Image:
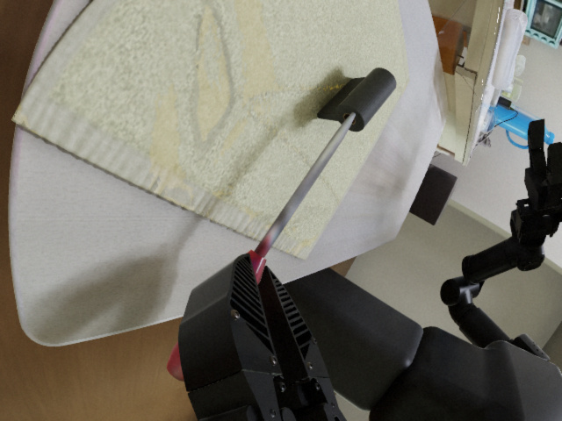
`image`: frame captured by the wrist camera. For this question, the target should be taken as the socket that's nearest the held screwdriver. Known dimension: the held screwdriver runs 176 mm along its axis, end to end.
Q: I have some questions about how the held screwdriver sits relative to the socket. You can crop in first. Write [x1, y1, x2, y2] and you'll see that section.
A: [310, 60, 410, 160]
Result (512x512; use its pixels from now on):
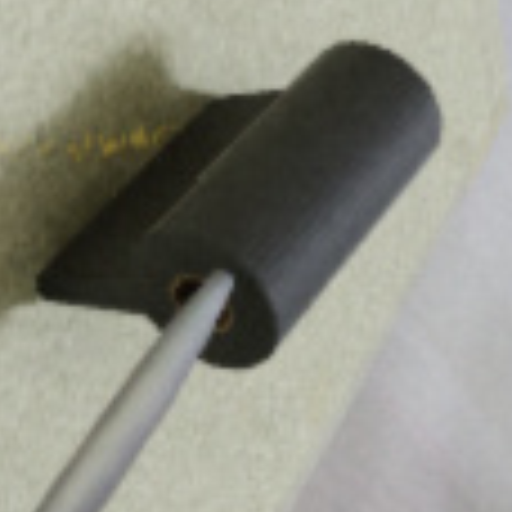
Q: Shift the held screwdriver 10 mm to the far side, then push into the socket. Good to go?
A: No. Tilt the held screwdriver's rear end 5° left and 5° to the near side, pivoting on its leading end. Then make that move, and slide it straight in.
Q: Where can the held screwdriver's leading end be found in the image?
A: (225, 276)
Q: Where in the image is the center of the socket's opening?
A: (201, 303)
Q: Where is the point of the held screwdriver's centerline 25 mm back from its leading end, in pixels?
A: (118, 432)
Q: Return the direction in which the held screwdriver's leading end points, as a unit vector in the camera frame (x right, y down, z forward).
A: [0.56, -0.81, 0.17]
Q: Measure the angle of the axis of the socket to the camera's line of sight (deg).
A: 52°
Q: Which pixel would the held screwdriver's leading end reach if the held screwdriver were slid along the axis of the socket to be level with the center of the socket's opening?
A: (235, 265)
